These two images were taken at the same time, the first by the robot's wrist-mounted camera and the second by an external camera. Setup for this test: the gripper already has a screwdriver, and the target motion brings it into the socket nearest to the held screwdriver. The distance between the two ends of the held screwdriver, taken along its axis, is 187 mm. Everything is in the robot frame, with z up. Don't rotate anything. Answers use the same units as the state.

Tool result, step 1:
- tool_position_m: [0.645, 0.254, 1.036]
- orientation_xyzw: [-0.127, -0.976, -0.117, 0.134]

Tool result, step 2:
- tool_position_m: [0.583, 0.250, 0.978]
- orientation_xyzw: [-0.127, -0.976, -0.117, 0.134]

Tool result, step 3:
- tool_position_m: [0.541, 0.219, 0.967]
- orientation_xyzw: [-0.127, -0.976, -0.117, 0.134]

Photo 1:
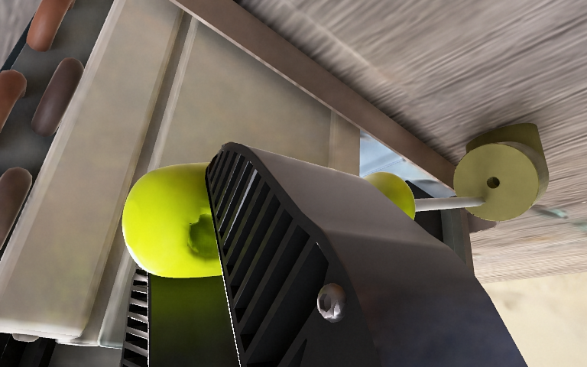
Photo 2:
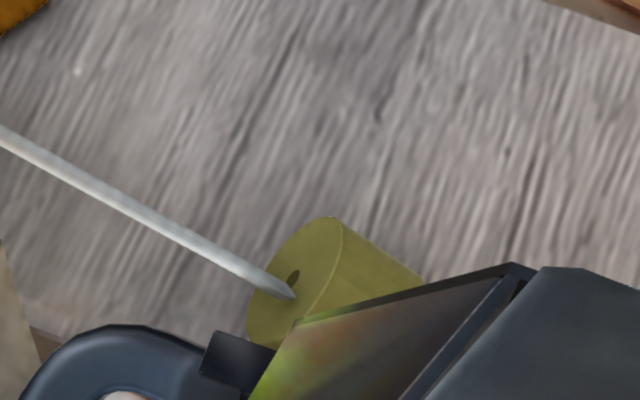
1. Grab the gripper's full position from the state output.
[0.541, 0.219, 0.967]
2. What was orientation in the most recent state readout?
[-0.127, -0.976, -0.117, 0.134]
